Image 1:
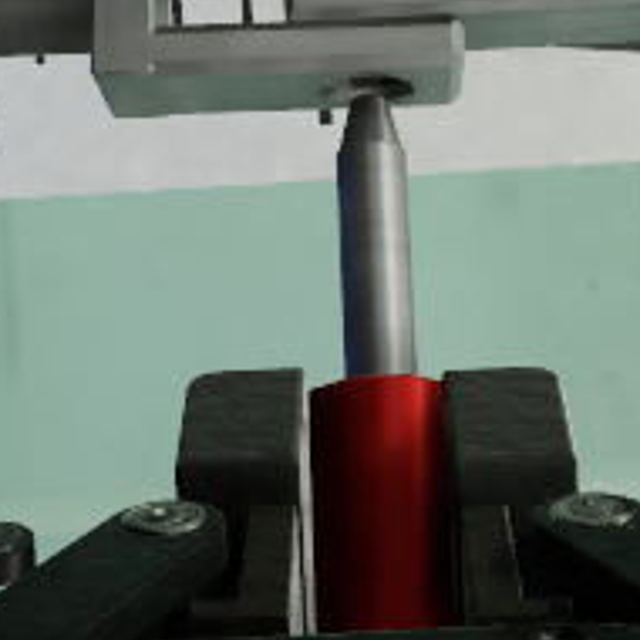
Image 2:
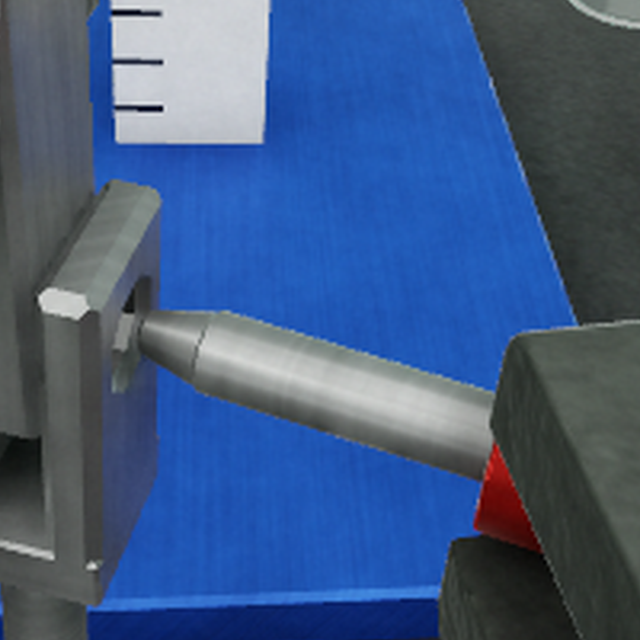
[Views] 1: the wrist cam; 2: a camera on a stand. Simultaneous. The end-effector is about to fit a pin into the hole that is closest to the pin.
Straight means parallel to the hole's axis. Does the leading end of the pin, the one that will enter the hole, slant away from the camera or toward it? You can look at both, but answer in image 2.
away
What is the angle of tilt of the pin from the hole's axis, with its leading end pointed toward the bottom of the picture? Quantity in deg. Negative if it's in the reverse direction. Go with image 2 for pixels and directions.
-4
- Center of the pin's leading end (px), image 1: (368, 98)
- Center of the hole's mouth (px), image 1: (366, 88)
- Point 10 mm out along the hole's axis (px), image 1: (370, 224)
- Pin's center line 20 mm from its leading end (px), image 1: (380, 368)
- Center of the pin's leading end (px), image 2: (143, 330)
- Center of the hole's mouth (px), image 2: (130, 332)
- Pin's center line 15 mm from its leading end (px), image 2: (385, 405)
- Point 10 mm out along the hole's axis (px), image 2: (294, 371)
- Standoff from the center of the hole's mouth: 1 mm
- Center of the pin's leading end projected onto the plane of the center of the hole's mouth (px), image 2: (132, 327)
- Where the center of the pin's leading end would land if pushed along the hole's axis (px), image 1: (368, 89)
